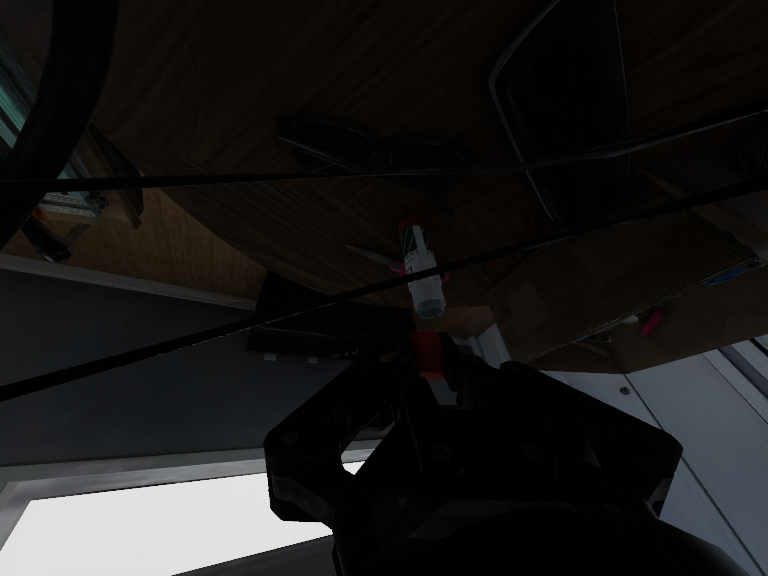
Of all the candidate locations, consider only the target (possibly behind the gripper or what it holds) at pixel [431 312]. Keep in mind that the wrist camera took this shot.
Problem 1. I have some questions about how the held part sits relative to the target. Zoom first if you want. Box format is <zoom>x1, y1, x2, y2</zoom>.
<zoom>370, 270, 470, 370</zoom>
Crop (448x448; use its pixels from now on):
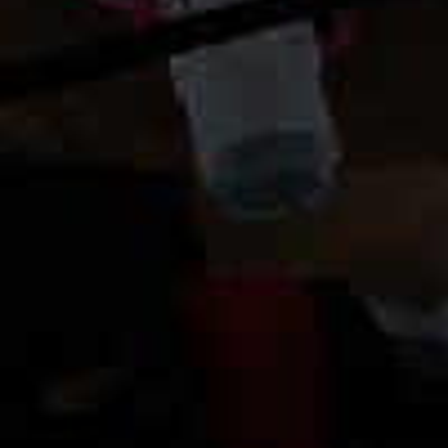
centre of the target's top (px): (274, 191)
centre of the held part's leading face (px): (232, 308)
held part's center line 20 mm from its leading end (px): (246, 435)
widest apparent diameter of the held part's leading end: 168 px
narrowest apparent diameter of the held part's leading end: 68 px
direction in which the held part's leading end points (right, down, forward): [0.00, -0.81, 0.59]
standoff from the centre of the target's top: 18 mm
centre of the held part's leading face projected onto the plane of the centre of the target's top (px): (214, 209)
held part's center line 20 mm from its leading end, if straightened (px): (256, 434)
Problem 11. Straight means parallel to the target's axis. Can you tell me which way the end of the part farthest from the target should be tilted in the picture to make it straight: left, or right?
Right
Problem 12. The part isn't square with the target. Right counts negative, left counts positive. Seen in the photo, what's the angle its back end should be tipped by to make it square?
-4°
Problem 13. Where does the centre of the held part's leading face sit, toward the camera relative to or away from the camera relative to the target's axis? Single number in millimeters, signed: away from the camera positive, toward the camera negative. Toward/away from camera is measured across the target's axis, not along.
+2
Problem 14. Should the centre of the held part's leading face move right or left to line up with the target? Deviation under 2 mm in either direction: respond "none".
right
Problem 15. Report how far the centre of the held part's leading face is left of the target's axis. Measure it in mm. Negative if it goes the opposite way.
+10
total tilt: 4 deg
